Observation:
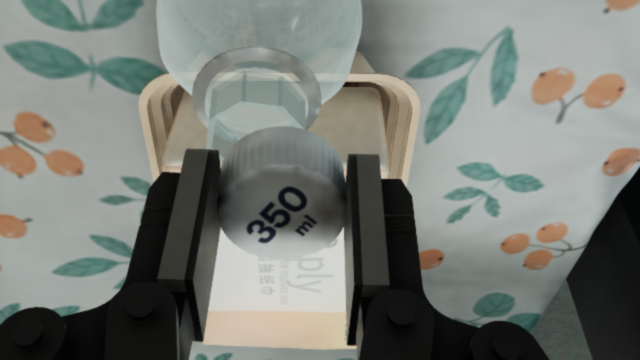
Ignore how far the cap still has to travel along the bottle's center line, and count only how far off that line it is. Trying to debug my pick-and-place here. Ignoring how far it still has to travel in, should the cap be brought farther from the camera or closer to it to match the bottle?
Closer
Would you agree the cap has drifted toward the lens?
No
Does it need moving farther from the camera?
No.
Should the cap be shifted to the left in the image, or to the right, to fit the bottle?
It should be shifted to the left.
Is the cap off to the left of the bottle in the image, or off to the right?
It's off to the right.
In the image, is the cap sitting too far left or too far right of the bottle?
Right
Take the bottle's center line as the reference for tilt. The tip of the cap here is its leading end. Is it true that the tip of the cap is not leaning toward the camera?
Yes
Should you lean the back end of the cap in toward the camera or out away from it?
away
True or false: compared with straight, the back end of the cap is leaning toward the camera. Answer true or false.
true
